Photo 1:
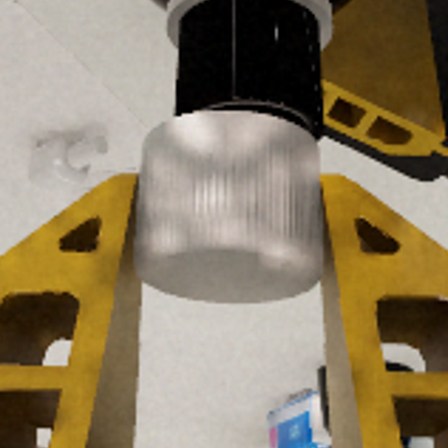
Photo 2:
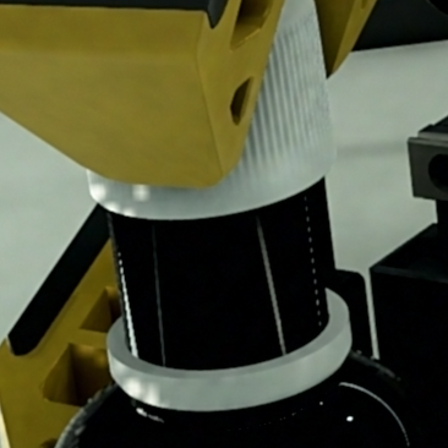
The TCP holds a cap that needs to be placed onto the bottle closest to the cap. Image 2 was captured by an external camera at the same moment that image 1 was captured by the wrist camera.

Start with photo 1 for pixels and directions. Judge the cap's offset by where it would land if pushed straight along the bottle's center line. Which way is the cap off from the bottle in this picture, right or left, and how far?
Left, 2.7 mm
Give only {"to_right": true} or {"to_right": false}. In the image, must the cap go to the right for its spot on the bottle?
{"to_right": true}
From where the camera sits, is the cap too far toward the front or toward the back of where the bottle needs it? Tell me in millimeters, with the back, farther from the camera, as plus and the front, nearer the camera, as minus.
+2.3 mm
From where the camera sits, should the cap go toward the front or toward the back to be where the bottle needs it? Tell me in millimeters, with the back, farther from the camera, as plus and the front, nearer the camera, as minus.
-2.3 mm
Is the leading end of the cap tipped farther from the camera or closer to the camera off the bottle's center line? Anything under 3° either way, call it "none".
none
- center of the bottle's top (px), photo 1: (248, 130)
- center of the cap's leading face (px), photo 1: (230, 150)
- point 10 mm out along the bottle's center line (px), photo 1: (248, 193)
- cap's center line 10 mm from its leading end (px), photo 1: (229, 213)
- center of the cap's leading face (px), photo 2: (213, 171)
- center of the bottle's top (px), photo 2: (206, 180)
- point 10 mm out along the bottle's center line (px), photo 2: (195, 97)
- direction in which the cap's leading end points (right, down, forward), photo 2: [0.17, 0.91, 0.38]
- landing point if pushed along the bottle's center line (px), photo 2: (215, 191)
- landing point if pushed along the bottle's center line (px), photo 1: (230, 136)
